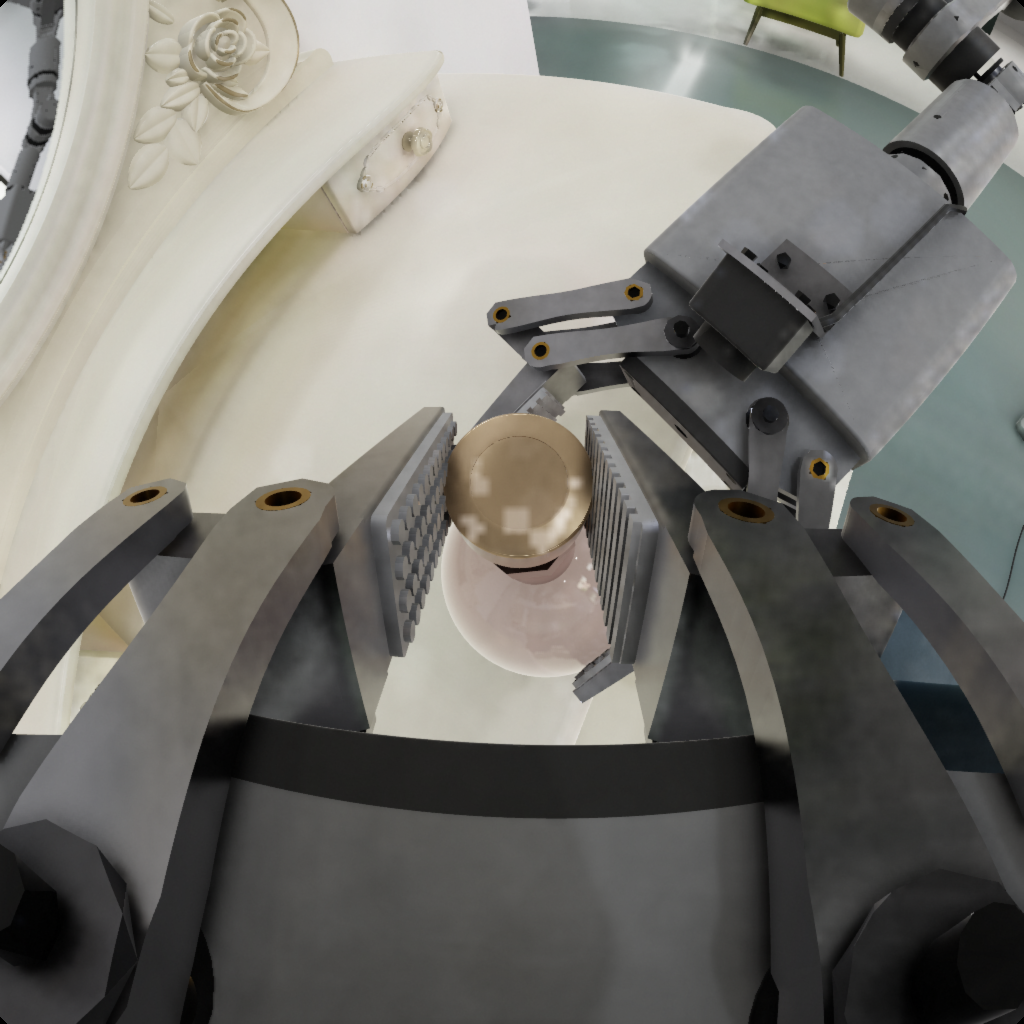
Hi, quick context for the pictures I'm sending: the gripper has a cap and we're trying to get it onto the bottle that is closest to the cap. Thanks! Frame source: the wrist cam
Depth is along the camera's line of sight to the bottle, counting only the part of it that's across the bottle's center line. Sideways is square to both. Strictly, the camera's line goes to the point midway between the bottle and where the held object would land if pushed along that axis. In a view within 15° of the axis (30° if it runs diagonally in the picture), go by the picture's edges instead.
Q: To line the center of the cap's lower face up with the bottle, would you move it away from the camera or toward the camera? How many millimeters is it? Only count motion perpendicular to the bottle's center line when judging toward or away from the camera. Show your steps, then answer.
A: Bottom at [519, 501], bottle at [523, 522]
Gap along the axis ≈ 5.0 mm
Pushed straight on, it lands at [523, 507]
Its miss has a component of 13.5 px away from the camera
Scale that way ≈ 4.28 px/mm
Offset = 13.5 / 4.28 = 3.2 mm
So: toward, 3.2 mm
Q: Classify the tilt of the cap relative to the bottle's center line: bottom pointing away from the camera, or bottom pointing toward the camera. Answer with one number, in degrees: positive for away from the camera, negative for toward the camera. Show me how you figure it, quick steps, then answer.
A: Bottom at [519, 501]
10 mm back along its center line: [519, 488]
If it were straight, that would be at [512, 488]
The difference has a component of 3.1 px toward the camera
At about 4.8 px/mm, that's 3.1 / 4.8 = 0.6 mm
Its top leans asin(0.6 / 10) = 3° that way, so its bottom points away from the camera
So: 3
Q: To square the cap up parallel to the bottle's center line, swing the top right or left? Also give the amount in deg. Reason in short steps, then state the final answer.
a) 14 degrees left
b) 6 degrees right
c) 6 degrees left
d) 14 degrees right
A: Bottom at [519, 501]
10 mm back along its center line: [519, 488]
If it were straight, that would be at [512, 488]
The difference has a component of 5.5 px right
At about 5.08 px/mm, that's 5.5 / 5.08 = 1.1 mm
Its top leans asin(1.1 / 10) = 6° that way, so its bottom points left
So: c
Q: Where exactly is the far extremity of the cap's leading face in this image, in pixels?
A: [489, 445]
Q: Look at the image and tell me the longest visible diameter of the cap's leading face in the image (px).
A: 134 px
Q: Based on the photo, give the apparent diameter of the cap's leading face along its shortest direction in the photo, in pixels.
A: 129 px
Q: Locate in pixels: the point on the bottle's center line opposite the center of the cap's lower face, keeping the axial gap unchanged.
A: [519, 517]
